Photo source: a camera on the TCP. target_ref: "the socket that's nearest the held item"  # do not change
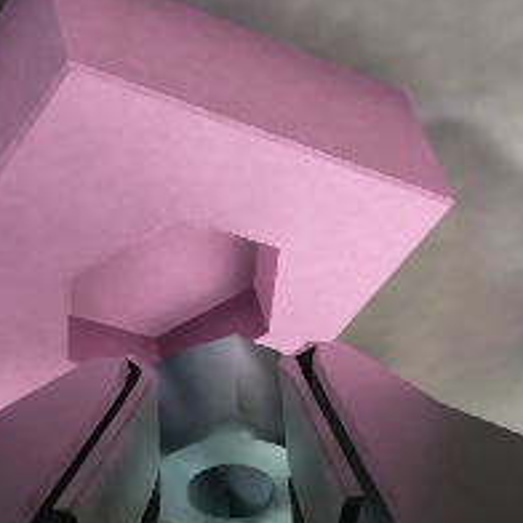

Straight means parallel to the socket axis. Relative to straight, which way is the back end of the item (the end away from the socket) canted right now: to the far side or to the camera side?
Camera side

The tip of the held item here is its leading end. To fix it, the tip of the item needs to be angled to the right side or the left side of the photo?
It needs to be angled to the left side.

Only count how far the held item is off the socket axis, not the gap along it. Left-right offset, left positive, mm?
-2.8 mm

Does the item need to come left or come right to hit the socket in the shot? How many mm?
Left, 2.8 mm

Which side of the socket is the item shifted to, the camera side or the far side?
The far side, 0.8 mm.

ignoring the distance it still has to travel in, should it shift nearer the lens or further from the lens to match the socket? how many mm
nearer the lens, 0.8 mm
